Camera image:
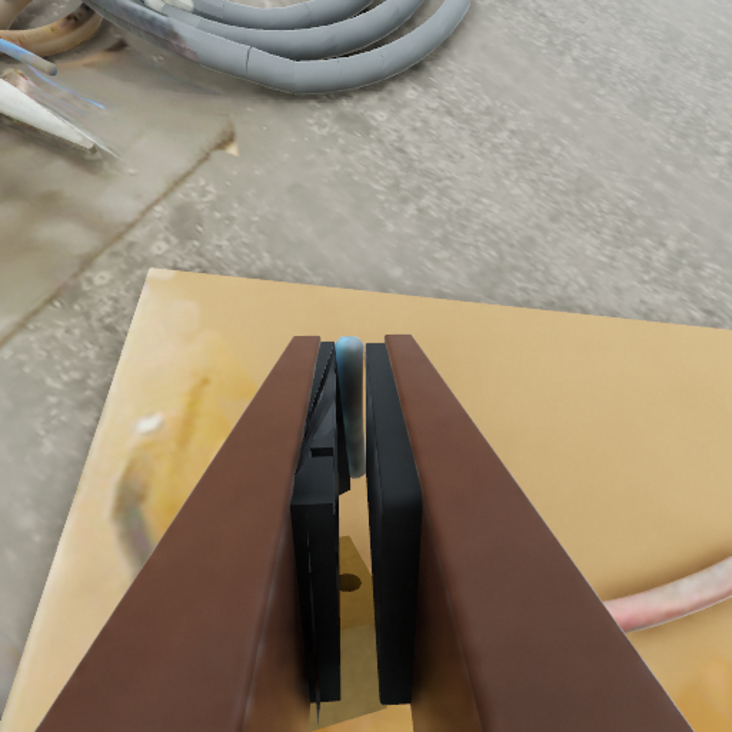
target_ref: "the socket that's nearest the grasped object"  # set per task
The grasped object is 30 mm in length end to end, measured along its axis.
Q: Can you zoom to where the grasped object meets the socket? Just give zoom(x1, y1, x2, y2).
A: zoom(150, 310, 480, 640)
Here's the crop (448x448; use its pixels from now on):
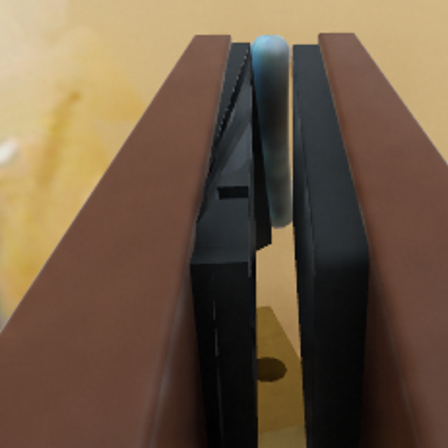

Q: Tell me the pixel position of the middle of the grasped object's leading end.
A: (279, 221)

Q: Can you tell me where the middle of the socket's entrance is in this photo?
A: (267, 369)

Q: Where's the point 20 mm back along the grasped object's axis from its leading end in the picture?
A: (273, 109)

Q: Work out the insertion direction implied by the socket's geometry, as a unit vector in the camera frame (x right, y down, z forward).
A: [-0.08, 0.98, 0.17]

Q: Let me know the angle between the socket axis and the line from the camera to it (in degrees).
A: 52.6

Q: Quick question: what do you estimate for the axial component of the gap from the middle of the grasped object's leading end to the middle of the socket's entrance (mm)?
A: 25

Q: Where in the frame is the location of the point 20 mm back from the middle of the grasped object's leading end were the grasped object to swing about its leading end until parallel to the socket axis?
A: (289, 86)

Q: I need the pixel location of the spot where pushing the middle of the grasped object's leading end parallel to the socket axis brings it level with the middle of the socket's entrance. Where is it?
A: (266, 377)

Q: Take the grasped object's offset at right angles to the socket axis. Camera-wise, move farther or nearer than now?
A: Farther

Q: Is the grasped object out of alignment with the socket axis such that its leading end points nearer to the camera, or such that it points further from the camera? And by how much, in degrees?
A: 22.4° further

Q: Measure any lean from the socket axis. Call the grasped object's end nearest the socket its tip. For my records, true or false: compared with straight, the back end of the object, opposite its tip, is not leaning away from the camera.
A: True

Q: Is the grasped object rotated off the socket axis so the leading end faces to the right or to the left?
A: right

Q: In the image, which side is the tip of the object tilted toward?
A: Right
